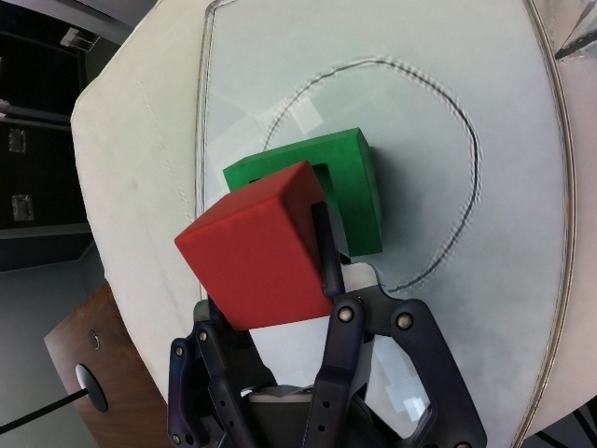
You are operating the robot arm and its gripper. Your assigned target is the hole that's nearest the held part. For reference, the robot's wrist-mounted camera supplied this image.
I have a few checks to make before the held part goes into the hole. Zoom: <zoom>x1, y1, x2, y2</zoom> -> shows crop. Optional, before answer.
<zoom>140, 110, 400, 370</zoom>
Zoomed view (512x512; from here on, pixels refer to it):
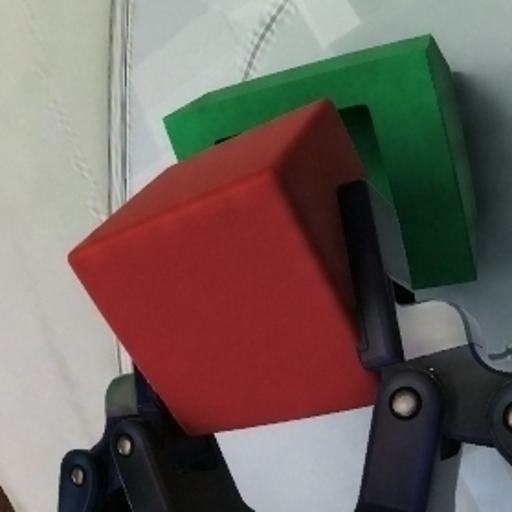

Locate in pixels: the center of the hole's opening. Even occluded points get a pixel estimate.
(310, 199)

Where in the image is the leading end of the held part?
(286, 217)

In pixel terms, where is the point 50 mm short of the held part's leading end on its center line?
(220, 333)

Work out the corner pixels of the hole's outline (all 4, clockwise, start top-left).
(212, 140), (367, 102), (407, 258), (263, 280)

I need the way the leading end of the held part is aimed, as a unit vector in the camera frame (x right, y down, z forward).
[0.21, -0.44, 0.87]

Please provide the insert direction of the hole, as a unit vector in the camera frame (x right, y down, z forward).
[0.23, -0.43, 0.87]

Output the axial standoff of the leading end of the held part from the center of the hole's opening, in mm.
32 mm

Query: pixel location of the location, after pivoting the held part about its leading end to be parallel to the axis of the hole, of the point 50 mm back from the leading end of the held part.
(215, 329)

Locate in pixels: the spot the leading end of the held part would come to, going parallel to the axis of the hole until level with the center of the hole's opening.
(314, 174)

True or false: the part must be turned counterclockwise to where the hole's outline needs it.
False

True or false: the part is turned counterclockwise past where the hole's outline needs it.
True

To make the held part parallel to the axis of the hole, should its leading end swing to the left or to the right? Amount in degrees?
right, 1°

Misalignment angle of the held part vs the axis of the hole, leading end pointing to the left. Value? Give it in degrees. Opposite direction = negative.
1

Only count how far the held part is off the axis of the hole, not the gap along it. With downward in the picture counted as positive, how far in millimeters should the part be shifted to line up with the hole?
+9 mm

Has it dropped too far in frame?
No
